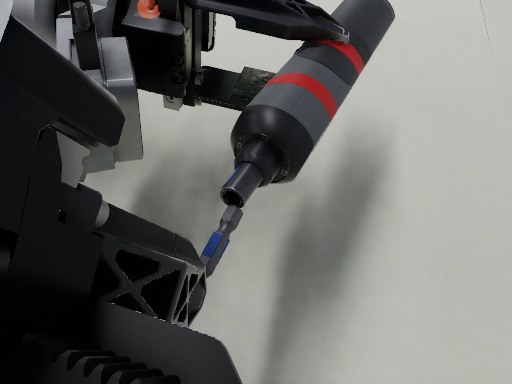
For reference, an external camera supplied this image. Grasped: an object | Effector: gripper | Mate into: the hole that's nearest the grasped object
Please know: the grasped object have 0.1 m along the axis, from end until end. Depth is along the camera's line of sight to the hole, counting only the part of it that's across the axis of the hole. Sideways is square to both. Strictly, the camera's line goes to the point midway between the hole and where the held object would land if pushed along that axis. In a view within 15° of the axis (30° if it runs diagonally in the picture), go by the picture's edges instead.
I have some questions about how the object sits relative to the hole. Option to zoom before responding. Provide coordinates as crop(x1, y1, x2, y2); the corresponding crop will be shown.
crop(190, 170, 310, 290)
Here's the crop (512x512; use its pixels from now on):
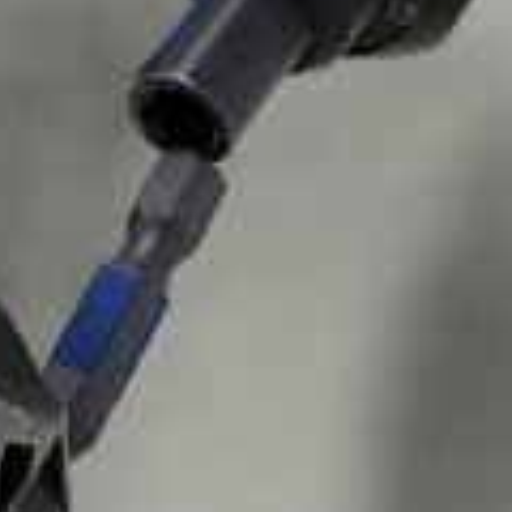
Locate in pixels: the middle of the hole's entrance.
(178,121)
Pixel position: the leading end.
(196,169)
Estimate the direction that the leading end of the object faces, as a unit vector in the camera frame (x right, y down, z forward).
[0.39, -0.75, 0.53]
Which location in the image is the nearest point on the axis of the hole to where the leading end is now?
(175,125)
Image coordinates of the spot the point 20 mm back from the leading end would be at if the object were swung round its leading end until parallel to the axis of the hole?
(77,334)
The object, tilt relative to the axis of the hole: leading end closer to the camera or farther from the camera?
closer
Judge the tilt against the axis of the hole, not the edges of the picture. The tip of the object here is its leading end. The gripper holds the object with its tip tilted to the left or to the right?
The tip is tilted to the left.
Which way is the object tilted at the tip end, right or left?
Left
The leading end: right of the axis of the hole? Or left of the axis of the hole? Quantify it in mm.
right, 3.6 mm
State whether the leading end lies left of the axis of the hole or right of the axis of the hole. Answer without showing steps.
right
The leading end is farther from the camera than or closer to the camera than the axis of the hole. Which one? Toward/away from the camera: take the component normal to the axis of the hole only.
farther
